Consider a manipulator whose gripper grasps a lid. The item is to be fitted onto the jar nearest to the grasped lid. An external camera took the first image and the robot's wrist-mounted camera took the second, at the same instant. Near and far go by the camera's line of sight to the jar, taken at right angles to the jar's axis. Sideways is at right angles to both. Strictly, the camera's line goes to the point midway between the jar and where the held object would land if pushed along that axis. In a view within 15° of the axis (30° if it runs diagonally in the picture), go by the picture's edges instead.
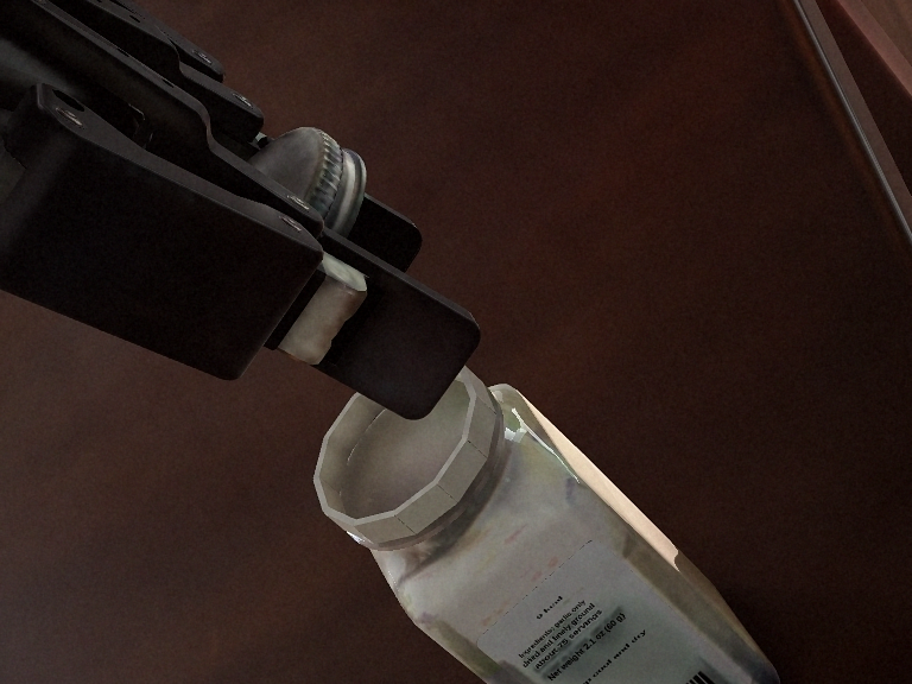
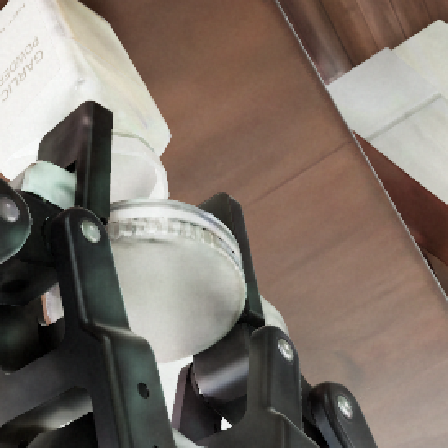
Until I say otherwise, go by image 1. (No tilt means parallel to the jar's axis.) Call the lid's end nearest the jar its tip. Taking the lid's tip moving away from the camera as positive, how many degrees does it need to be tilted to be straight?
11°
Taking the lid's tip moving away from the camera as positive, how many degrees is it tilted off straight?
-11°
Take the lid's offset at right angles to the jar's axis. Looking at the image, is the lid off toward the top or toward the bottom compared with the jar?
It's off toward the top of the image.
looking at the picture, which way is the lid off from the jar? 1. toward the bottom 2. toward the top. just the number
2
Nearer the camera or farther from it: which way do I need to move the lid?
Nearer the camera.
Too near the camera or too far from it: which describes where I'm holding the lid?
Too far from it.
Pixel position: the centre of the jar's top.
(393, 438)
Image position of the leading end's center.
(285, 251)
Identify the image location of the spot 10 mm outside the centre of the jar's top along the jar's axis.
(361, 409)
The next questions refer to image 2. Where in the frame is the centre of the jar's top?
(105, 201)
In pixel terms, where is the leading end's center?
(141, 270)
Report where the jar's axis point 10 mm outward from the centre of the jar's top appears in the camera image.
(114, 226)
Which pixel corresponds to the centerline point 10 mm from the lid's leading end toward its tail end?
(145, 306)
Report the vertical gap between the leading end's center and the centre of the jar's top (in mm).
39.4 mm
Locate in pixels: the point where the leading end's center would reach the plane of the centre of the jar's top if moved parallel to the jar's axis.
(98, 160)
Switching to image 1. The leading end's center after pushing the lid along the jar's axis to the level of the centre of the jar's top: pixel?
(412, 369)
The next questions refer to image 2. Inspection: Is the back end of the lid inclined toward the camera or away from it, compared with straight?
The back end is inclined 5° toward the camera.
